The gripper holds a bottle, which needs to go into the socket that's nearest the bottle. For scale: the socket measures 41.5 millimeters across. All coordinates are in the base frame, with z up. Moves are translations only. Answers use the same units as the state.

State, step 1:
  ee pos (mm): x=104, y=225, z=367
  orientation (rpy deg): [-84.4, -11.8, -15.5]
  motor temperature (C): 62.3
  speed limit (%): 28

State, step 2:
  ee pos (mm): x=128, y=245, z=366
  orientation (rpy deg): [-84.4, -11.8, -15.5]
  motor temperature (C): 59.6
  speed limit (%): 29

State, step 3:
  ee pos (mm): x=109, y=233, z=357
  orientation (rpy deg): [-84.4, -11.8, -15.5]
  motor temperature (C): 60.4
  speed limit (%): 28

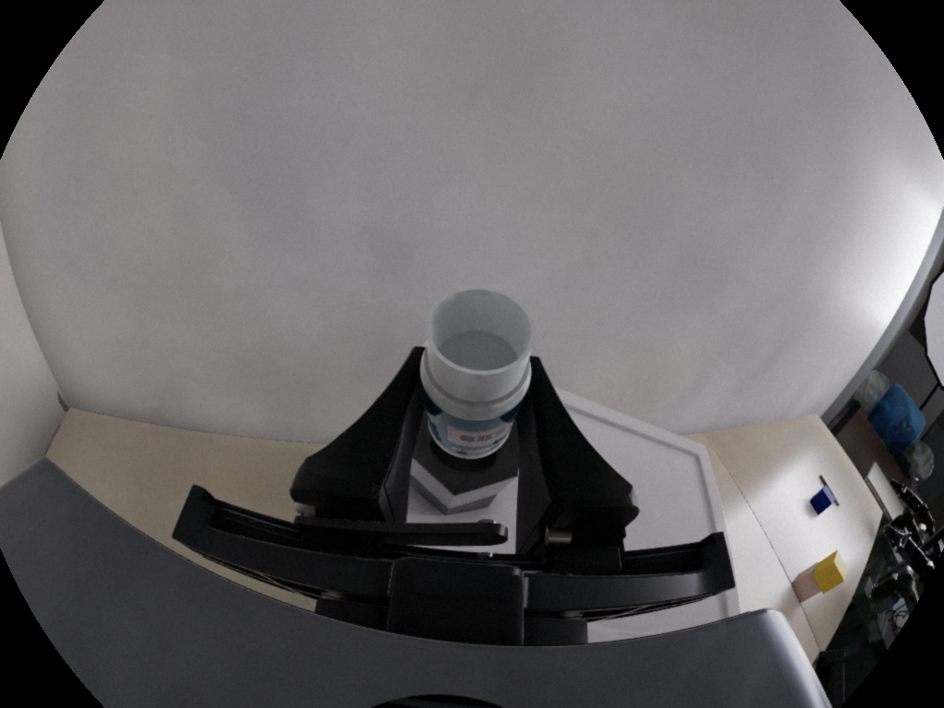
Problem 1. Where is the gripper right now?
x=109, y=233, z=357
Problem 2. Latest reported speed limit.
28%
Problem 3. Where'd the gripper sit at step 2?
x=128, y=245, z=366
